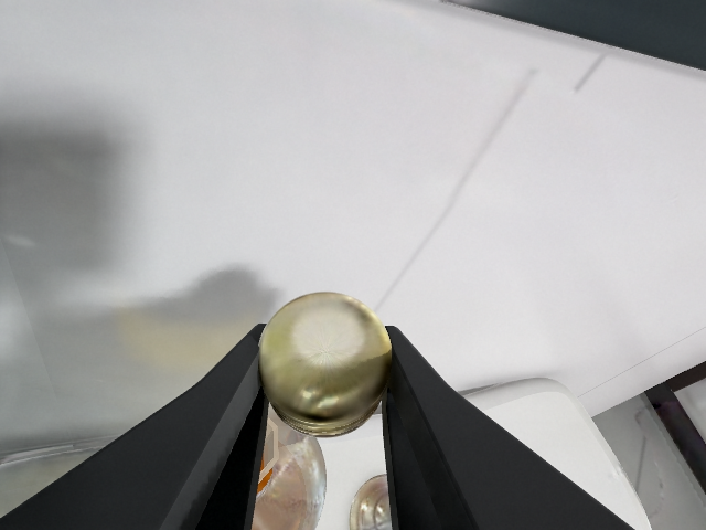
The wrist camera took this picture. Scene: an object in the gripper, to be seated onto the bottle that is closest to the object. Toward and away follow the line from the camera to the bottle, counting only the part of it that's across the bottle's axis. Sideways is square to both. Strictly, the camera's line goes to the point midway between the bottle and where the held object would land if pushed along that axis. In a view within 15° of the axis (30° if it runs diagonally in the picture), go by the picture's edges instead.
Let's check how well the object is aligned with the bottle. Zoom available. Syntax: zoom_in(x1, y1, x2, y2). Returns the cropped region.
zoom_in(110, 200, 440, 530)
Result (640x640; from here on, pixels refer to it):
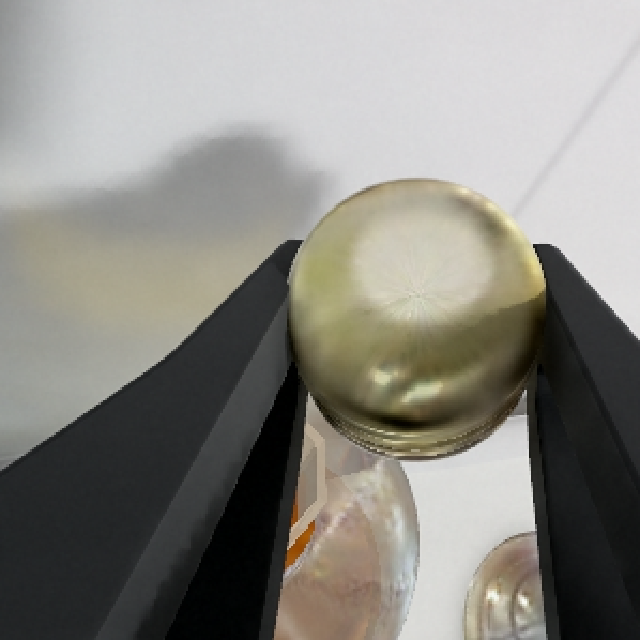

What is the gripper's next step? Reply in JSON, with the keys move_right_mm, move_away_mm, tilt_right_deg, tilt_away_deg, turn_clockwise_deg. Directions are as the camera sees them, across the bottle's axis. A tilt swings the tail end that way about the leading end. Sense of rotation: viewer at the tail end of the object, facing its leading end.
{"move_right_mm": -9.6, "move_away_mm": -12.6, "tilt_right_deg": 8, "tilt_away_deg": 17, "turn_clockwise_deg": 0}

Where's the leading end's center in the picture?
[418, 339]

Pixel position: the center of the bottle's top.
[250, 473]

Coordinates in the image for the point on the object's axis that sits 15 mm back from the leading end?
[420, 306]

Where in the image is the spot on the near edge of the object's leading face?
[360, 448]

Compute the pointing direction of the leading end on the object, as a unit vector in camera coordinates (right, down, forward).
[-0.07, 0.44, 0.89]

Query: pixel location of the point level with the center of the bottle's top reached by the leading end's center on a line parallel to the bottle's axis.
[351, 434]
